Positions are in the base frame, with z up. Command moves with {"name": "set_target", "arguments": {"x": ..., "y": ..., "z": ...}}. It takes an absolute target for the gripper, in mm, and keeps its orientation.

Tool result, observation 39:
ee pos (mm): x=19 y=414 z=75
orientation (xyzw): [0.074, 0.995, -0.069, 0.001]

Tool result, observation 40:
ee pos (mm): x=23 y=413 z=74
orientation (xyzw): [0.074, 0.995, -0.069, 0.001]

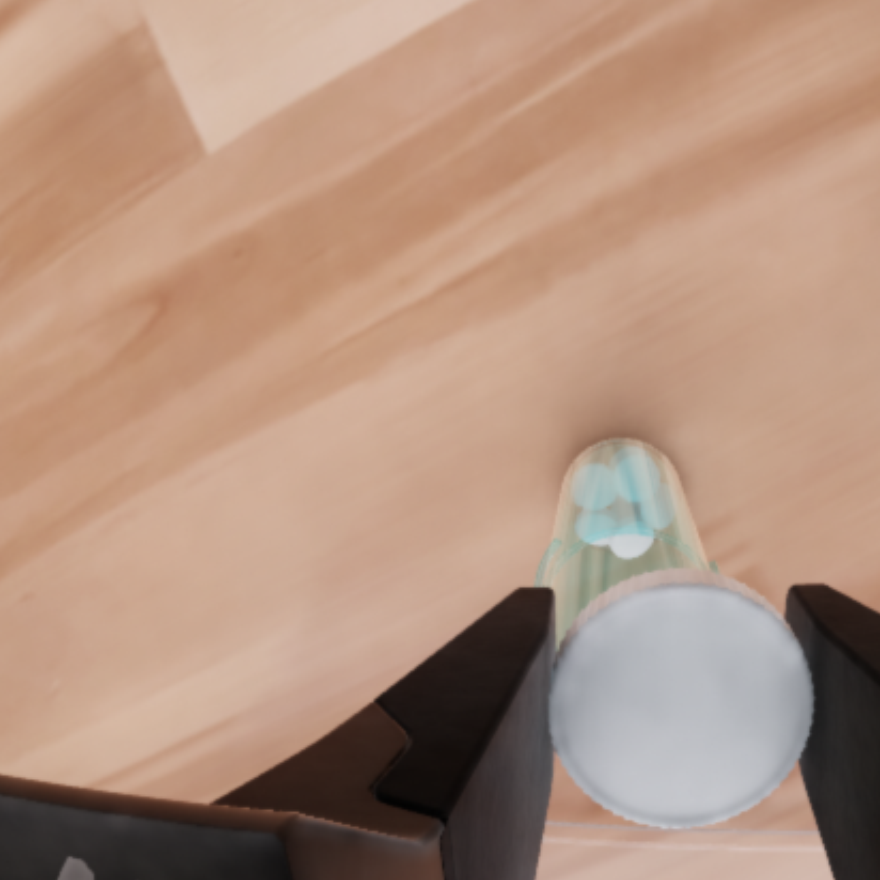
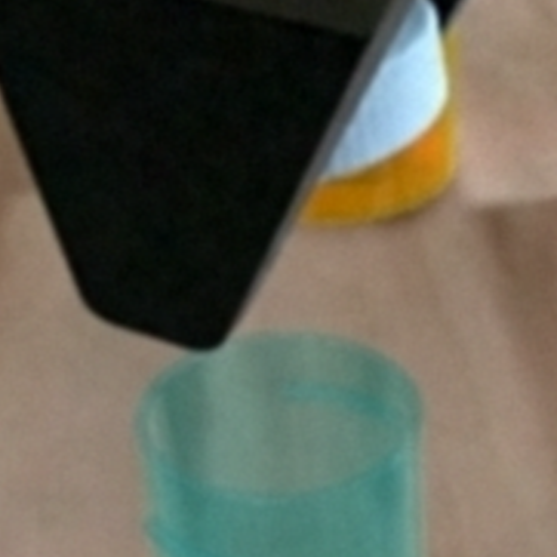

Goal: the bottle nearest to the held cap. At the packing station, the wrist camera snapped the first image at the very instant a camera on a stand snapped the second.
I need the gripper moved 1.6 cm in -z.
{"name": "set_target", "arguments": {"x": 23, "y": 413, "z": 58}}
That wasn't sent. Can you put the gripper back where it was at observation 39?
{"name": "set_target", "arguments": {"x": 19, "y": 414, "z": 75}}
